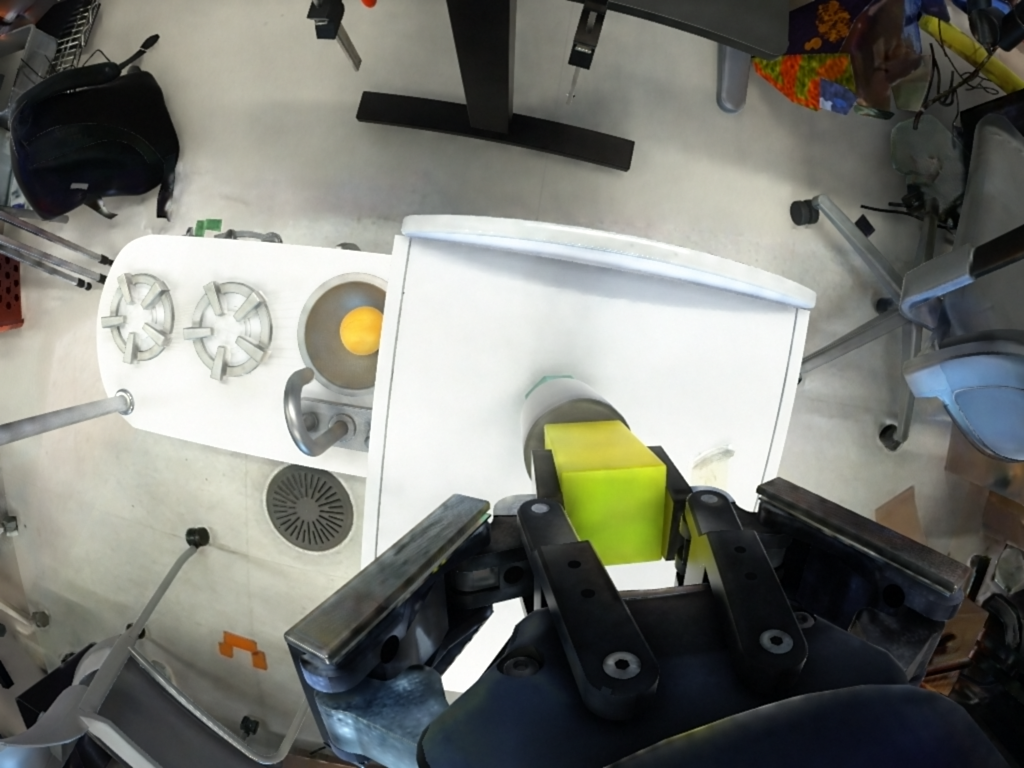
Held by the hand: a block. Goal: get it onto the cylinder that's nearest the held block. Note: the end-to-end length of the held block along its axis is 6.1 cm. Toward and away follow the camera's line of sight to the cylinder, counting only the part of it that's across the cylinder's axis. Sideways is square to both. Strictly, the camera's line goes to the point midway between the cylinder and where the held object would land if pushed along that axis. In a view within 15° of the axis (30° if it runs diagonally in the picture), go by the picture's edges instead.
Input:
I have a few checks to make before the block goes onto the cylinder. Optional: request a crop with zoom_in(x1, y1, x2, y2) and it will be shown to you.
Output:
zoom_in(440, 350, 660, 570)
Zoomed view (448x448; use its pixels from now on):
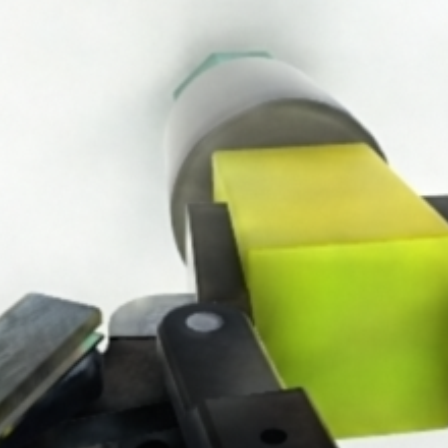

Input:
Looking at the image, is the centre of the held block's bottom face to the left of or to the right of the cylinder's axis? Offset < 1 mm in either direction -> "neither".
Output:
neither
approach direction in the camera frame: [-0.01, -0.15, 0.99]
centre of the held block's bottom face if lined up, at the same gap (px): [287, 214]
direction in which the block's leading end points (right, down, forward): [-0.02, -0.14, 0.99]
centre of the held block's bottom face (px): [291, 222]
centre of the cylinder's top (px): [286, 213]
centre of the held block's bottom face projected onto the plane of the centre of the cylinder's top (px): [291, 222]
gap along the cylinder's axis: 0.3 mm
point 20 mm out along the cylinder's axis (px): [302, 245]

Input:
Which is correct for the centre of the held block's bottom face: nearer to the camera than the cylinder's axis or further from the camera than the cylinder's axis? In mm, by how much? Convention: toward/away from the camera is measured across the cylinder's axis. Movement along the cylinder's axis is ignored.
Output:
further, 2.0 mm

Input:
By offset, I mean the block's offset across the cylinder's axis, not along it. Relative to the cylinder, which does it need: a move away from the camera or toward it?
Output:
toward
